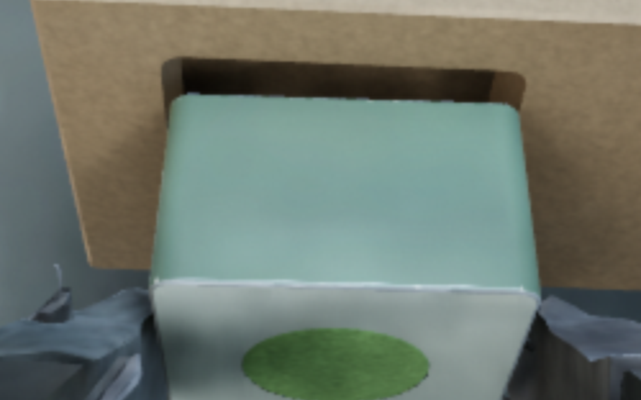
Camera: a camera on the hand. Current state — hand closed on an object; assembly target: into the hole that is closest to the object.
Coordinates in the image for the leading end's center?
(338, 187)
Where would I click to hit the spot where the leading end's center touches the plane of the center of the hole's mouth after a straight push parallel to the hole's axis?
(338, 183)
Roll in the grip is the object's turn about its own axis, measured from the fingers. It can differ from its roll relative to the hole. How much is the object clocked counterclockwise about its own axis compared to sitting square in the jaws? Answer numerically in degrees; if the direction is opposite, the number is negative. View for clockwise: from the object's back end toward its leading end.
-1
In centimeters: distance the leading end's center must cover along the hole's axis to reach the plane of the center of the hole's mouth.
0.06 cm
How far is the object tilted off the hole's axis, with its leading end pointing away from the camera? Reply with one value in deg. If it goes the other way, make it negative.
-1
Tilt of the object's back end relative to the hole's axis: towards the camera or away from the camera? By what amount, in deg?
Away, 1°
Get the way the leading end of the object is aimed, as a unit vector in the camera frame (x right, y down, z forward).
[0.02, -0.74, 0.67]
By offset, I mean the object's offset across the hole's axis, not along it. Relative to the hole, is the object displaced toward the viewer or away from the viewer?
Away from the viewer
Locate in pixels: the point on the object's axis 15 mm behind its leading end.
(337, 309)
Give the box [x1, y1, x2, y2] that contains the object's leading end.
[169, 90, 521, 266]
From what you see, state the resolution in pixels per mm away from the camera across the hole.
4.8
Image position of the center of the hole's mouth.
(335, 166)
